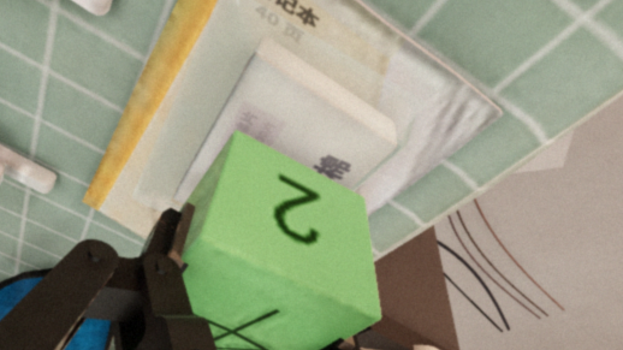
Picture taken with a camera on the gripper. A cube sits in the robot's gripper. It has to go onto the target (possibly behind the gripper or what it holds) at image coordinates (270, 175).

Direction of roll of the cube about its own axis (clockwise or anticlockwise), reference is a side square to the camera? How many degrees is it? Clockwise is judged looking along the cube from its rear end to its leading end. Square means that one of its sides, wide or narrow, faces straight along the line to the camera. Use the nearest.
25° clockwise

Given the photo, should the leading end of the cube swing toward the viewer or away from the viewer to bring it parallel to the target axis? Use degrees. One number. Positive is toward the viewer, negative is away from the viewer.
5

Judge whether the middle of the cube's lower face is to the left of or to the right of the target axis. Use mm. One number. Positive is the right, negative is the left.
-0.3

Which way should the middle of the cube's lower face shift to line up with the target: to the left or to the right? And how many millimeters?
0.3 mm right

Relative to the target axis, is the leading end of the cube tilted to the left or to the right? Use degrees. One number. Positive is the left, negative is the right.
2

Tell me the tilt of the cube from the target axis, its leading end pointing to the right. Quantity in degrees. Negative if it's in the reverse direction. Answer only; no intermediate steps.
-2

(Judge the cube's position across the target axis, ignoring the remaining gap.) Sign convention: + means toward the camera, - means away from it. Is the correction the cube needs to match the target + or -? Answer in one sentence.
The correction is +.

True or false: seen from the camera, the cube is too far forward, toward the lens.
False

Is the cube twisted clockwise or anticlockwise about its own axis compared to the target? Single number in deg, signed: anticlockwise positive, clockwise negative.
-3

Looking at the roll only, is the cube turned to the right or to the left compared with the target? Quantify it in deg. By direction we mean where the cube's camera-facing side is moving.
3° right
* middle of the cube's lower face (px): (261, 210)
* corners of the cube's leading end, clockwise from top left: (240, 121), (365, 197), (276, 275), (171, 221)
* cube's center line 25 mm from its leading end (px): (254, 248)
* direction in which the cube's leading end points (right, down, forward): [0.13, -0.63, 0.77]
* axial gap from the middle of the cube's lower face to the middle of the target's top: 13.9 mm
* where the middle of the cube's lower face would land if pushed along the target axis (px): (265, 191)
